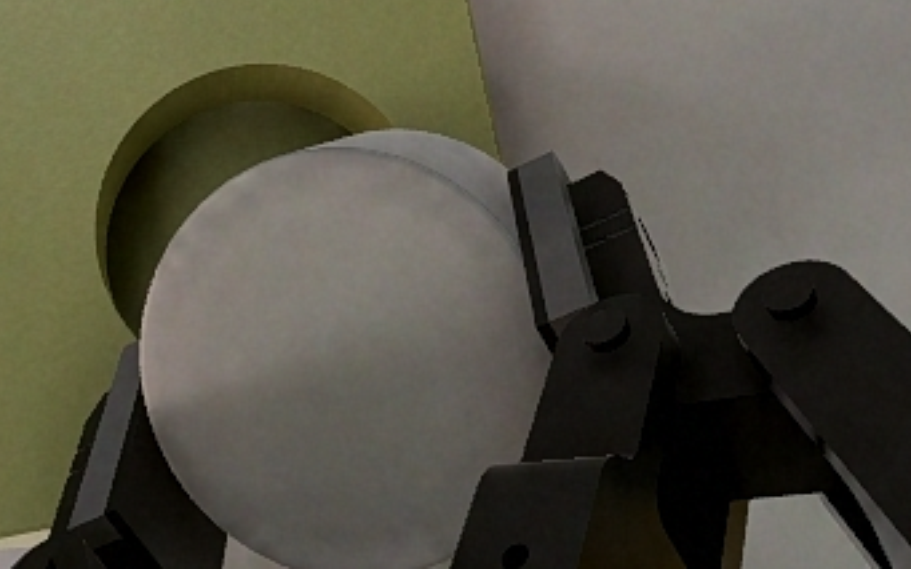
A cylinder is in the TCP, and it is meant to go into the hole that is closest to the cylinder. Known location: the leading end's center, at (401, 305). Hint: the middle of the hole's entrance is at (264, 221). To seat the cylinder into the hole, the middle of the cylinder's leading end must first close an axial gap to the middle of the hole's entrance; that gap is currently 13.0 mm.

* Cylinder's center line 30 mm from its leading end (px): (354, 351)
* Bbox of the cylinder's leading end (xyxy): [235, 130, 577, 481]
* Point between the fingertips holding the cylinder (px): (367, 311)
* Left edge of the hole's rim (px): (95, 216)
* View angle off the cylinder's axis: 16°
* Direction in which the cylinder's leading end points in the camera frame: [0.21, 0.01, 0.98]
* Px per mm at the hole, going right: 6.1
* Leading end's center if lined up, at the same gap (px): (268, 204)
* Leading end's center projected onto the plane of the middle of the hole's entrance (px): (390, 315)
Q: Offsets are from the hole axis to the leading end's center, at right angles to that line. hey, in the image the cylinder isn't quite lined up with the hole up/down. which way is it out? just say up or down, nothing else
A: down
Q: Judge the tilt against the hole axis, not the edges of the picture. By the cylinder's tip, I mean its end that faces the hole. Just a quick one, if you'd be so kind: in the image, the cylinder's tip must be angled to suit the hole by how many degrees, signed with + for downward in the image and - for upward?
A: +19°
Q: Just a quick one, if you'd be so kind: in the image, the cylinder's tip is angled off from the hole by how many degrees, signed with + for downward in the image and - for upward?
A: -19°
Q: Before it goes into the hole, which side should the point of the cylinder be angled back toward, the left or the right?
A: It should be angled back toward the left.
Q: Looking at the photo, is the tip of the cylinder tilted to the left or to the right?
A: To the right.
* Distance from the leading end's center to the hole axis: 25.7 mm
